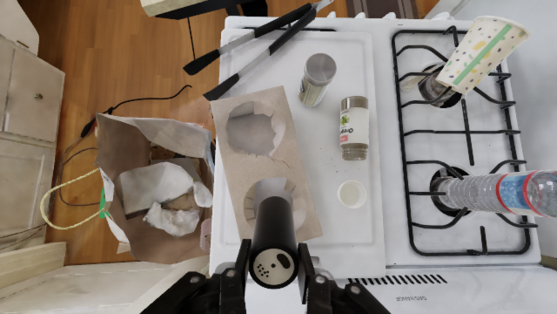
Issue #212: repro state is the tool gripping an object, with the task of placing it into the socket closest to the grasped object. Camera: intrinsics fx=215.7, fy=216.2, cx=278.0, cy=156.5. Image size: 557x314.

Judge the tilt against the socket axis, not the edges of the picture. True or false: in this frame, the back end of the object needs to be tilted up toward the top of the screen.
True
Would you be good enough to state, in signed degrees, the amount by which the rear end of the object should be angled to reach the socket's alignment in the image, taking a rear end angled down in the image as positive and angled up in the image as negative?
-18.6°
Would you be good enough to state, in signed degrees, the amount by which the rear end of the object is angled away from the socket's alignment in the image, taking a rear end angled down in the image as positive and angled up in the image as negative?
+18.6°
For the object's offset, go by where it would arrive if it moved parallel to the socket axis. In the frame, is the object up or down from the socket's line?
It's down from the line in the frame.
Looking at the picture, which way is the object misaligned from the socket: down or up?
Down
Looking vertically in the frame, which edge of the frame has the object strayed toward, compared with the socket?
The bottom edge
